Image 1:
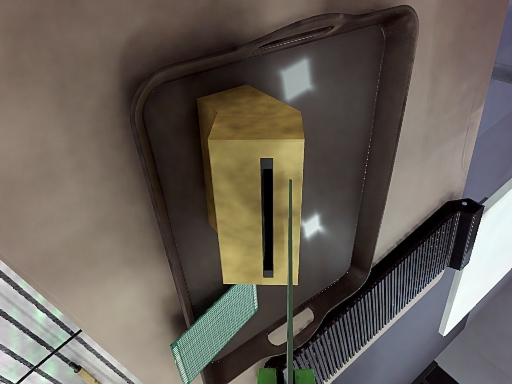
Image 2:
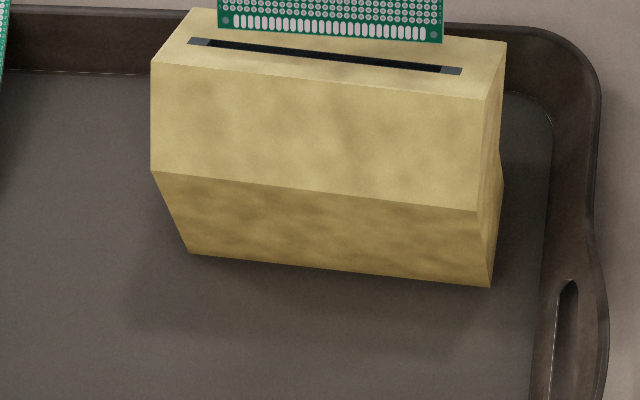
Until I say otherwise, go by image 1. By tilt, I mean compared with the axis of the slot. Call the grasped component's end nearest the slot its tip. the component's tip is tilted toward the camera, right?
yes
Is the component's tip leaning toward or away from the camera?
It's leaning toward the camera.
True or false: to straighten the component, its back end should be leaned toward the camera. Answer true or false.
true
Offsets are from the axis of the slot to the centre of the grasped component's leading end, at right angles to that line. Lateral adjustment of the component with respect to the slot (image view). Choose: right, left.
Left
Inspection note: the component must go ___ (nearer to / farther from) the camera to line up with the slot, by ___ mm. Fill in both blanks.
Farther from, 4.5 mm
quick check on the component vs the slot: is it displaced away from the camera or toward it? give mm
toward the camera, 4.5 mm
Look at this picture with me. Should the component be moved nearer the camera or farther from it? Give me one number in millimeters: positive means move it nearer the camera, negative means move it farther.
-4.5 mm
